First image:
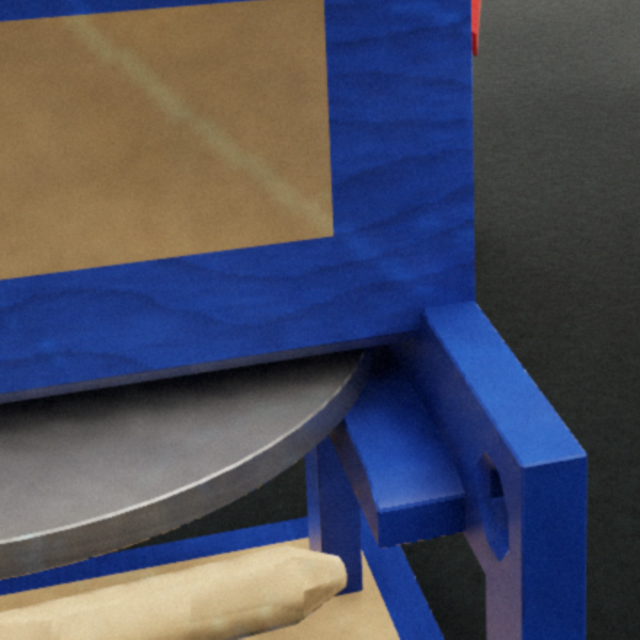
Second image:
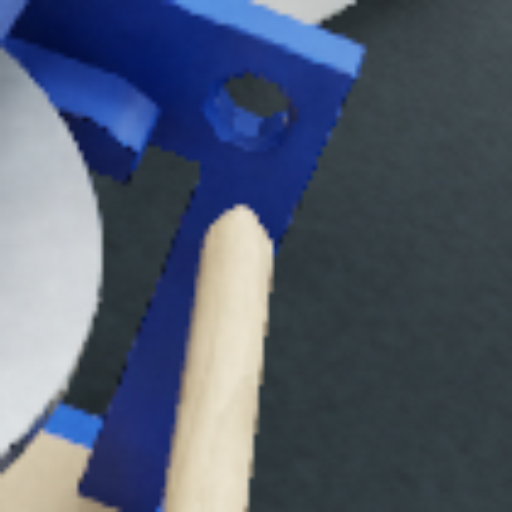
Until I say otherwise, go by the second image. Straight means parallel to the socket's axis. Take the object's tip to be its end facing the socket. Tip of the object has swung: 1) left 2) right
1

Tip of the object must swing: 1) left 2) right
2

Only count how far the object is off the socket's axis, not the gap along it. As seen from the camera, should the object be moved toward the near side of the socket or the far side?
near

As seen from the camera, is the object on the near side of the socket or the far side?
far

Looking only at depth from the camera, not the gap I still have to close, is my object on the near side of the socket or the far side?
It's on the far side.

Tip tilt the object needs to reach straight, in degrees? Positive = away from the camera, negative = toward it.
-3°

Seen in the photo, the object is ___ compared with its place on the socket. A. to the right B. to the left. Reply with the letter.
A

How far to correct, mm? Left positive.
3.7 mm

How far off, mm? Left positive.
-3.7 mm
